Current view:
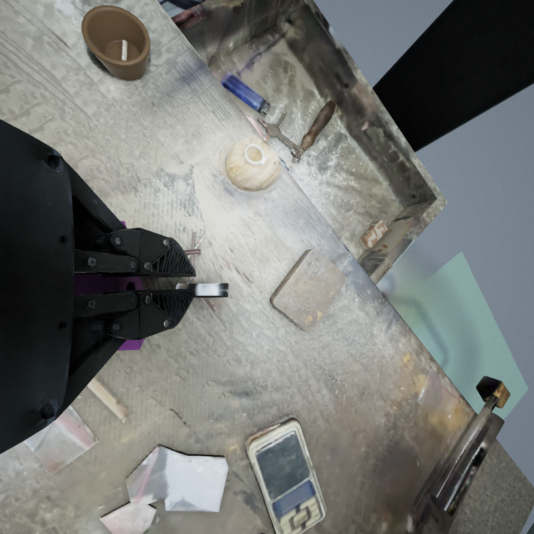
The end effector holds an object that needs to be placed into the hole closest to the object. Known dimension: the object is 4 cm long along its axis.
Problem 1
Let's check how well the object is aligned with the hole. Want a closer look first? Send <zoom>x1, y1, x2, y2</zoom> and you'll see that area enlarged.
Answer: <zoom>90, 200, 250, 360</zoom>
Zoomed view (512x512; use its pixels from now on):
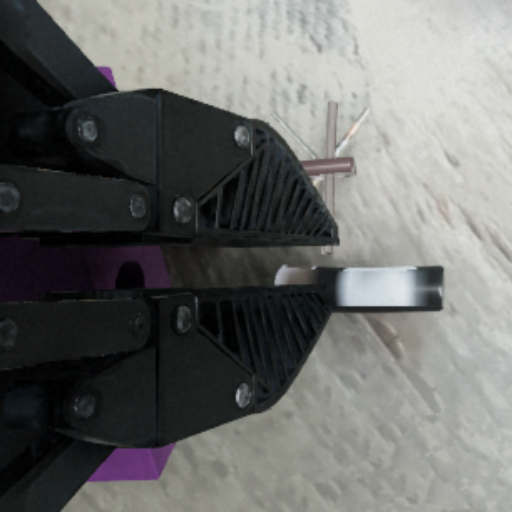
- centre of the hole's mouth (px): [130, 288]
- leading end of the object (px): [279, 287]
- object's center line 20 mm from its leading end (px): [361, 288]
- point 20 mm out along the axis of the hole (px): [218, 287]
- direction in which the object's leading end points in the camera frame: [-1.00, -0.01, -0.03]
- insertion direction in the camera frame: [-1.00, 0.00, -0.09]
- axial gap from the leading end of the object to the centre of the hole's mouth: 32.3 mm
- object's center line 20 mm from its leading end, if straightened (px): [362, 287]
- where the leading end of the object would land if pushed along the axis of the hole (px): [142, 289]
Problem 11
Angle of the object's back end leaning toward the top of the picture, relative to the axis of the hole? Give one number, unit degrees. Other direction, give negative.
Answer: -0.7
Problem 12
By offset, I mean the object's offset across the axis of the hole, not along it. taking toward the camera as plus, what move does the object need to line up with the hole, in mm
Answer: +6.0 mm
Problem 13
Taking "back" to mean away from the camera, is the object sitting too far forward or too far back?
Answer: too far back
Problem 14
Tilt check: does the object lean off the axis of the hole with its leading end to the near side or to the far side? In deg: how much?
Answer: 3.2° to the far side
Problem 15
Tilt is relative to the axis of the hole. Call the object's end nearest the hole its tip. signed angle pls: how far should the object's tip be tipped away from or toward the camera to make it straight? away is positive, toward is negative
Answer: -3.2°
